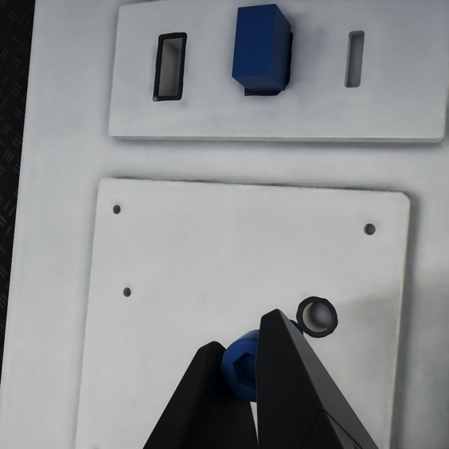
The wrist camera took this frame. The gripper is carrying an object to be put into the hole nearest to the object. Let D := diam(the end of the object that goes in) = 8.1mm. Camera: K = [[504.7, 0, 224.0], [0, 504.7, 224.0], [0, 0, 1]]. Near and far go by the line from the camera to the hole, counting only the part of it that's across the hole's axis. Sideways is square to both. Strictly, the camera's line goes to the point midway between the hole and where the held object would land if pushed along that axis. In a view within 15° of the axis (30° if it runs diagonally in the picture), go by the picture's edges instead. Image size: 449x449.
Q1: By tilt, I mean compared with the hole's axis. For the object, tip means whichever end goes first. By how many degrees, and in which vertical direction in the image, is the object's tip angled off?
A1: 5.4° up
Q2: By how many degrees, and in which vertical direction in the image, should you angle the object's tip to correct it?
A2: 5.4° down
